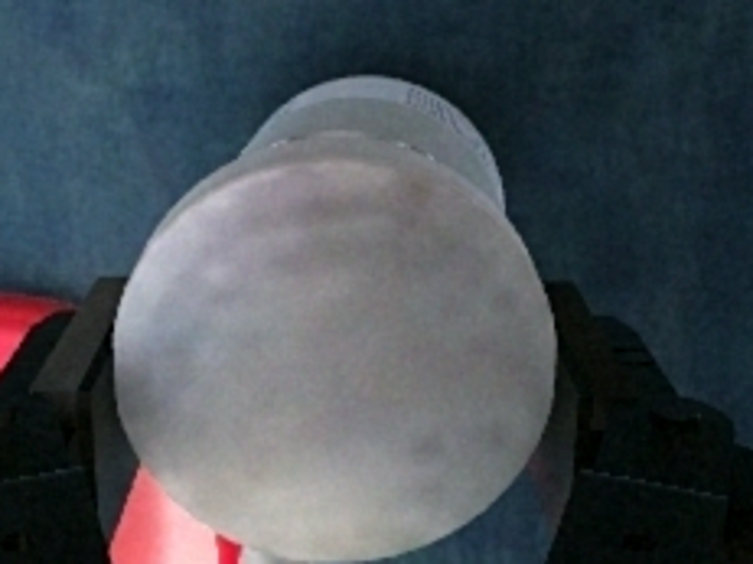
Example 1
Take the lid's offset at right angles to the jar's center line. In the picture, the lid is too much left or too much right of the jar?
Too much right
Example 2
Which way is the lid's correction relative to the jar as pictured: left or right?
Left
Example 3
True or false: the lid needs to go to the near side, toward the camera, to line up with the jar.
False
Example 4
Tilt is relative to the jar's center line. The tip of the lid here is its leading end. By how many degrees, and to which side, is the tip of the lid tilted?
6° to the left
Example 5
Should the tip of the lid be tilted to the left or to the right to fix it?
The tip should be tilted to the right.
